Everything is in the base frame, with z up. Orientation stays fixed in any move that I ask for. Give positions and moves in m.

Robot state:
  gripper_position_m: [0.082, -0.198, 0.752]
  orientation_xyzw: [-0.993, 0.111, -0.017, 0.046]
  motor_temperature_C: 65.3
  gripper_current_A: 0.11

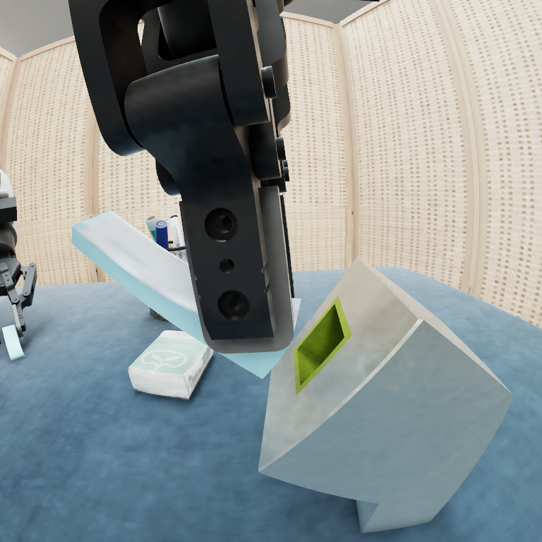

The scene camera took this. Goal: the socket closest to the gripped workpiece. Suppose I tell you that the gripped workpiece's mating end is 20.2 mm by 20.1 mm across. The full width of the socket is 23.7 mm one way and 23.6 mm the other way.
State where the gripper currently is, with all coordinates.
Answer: [0.082, -0.198, 0.752]

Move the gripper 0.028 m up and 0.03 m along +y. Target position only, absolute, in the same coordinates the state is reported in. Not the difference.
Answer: [0.082, -0.168, 0.780]
